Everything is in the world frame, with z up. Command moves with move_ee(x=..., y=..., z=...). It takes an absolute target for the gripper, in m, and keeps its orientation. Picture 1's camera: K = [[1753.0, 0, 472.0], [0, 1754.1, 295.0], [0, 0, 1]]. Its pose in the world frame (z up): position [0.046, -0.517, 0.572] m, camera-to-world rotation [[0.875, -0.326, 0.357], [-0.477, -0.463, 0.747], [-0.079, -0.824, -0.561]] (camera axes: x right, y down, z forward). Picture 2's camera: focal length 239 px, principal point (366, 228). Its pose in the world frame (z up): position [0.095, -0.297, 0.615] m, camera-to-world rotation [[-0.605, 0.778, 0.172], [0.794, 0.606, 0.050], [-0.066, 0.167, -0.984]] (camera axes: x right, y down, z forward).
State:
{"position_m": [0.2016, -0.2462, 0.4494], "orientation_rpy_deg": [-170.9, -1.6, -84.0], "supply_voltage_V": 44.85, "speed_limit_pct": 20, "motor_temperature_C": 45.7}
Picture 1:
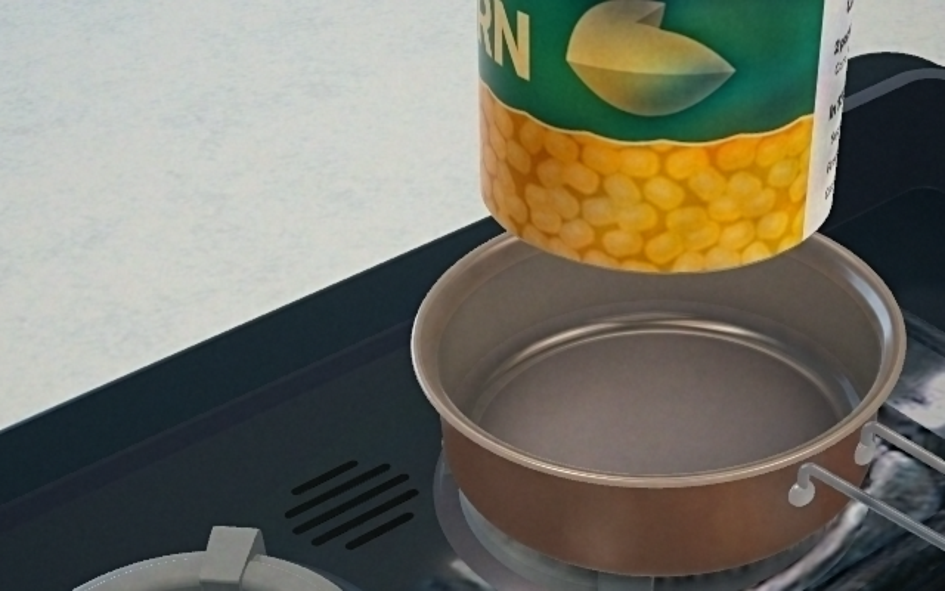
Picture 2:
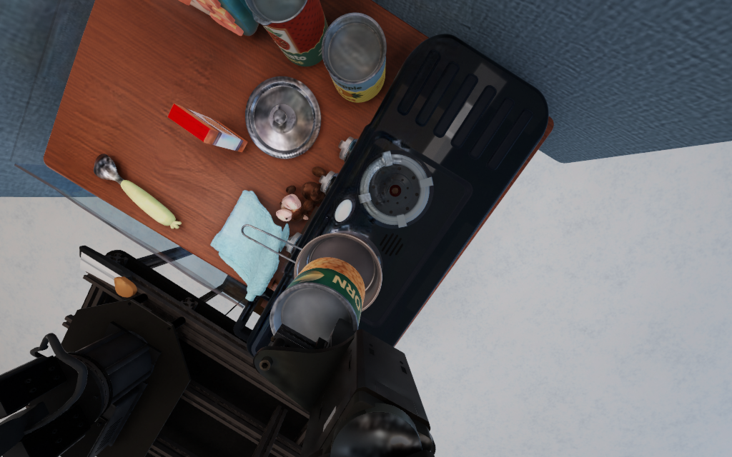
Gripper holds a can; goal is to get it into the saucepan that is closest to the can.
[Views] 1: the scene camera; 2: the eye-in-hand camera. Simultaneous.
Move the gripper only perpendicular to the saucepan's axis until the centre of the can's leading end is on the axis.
move_ee(x=0.2012, y=-0.2460, z=0.4494)
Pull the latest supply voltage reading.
44.85 V
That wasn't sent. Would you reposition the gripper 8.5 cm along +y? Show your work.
Now at [0.2016, -0.2462, 0.4494]
Move by [0.0000, 0.0850, 0.0000]
x: 0.2016 + 0.0000 = 0.2016
y: -0.2462 + 0.0850 = -0.1612
z: 0.4494 + 0.0000 = 0.4494
Answer: move_ee(x=0.2016, y=-0.1612, z=0.4494)
